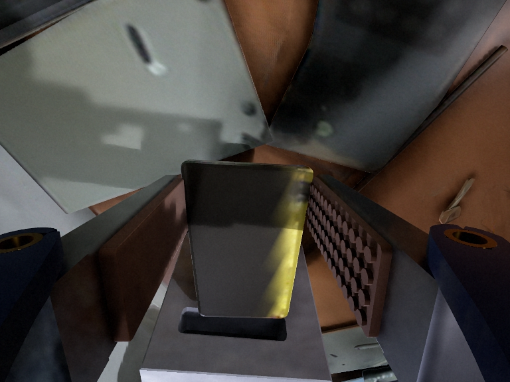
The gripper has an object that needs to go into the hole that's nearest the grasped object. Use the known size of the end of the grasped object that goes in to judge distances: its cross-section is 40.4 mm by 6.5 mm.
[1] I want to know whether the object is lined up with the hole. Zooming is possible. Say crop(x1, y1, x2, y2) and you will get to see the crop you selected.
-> crop(70, 72, 380, 382)
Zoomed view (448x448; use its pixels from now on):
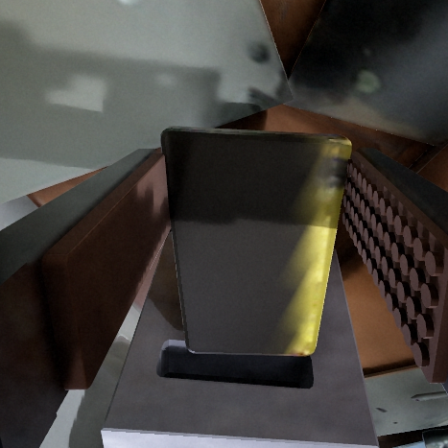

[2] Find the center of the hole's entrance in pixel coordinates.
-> [236, 363]

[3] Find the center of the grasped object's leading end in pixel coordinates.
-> [251, 349]

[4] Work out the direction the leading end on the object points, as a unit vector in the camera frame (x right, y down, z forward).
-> [-0.04, 0.96, 0.29]

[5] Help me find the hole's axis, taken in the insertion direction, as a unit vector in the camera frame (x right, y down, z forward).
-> [-0.14, 0.85, 0.51]

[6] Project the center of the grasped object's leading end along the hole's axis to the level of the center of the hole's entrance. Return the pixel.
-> [249, 356]

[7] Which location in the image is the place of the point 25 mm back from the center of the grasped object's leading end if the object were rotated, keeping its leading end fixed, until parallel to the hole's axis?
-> [261, 292]

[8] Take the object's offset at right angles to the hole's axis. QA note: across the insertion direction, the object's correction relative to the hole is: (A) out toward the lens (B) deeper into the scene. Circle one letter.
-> A

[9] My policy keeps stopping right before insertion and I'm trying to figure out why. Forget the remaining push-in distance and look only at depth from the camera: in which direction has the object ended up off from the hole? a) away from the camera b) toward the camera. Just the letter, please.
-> a

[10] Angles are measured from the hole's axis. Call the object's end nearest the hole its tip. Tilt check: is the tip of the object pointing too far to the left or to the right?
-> right

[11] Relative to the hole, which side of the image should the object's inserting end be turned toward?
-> Left

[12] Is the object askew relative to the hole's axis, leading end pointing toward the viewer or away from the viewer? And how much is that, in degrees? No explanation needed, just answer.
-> 14° toward

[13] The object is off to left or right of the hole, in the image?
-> Right
